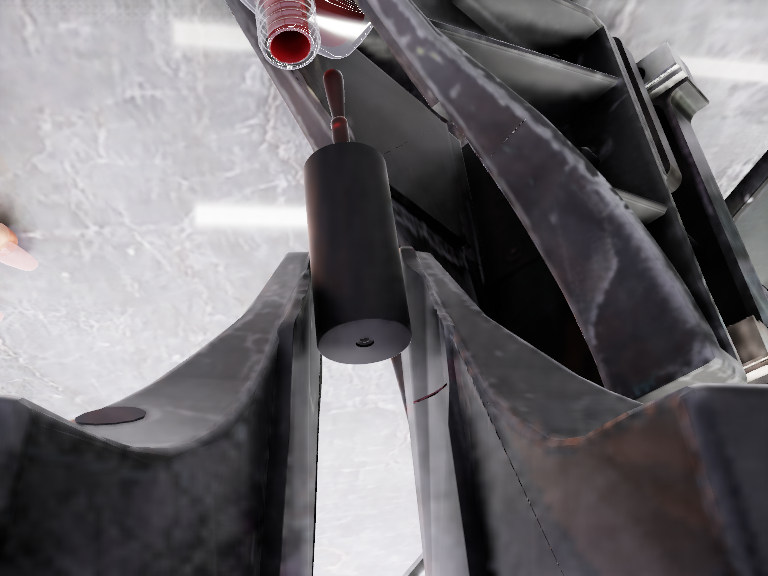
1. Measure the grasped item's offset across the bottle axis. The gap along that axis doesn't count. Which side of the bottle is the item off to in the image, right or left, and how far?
Right, 7 mm

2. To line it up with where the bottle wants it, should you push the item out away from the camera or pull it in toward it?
Pull in
